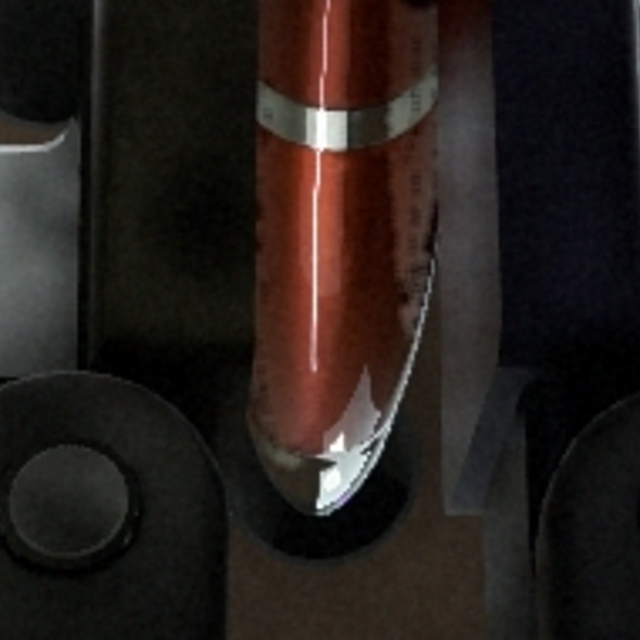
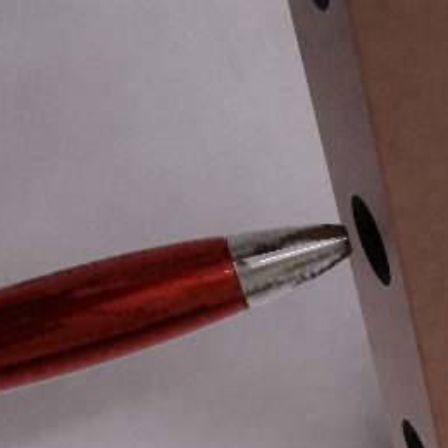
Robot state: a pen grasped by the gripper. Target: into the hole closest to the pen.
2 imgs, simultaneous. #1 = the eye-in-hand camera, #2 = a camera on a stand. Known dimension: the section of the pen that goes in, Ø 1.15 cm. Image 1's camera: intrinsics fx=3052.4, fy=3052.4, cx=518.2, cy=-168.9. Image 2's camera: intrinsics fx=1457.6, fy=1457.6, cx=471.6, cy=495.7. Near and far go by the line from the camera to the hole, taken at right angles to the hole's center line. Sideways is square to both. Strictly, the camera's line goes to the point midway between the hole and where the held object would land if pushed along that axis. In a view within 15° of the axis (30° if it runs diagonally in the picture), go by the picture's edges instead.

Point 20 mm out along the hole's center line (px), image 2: [229, 292]

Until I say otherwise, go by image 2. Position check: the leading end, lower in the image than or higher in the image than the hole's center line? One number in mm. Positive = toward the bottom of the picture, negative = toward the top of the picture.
-1.2

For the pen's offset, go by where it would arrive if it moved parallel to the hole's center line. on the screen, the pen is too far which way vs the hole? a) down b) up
b
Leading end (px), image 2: [349, 238]
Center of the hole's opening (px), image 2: [370, 240]

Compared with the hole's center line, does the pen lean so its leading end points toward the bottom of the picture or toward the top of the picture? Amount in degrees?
3 deg down

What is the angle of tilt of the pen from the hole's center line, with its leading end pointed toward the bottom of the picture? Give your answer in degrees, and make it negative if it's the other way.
+3
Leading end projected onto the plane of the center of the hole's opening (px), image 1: [321, 504]

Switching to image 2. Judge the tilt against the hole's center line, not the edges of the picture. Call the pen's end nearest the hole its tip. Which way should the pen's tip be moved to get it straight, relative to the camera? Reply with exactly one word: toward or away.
away
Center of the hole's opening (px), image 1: [321, 467]
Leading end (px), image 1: [315, 490]

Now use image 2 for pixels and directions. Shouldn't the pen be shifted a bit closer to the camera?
No

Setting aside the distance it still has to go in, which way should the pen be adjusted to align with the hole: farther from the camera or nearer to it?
Farther
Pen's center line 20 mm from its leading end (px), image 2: [201, 283]
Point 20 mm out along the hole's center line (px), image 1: [282, 370]
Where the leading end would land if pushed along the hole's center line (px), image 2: [371, 230]
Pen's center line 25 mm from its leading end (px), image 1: [321, 310]
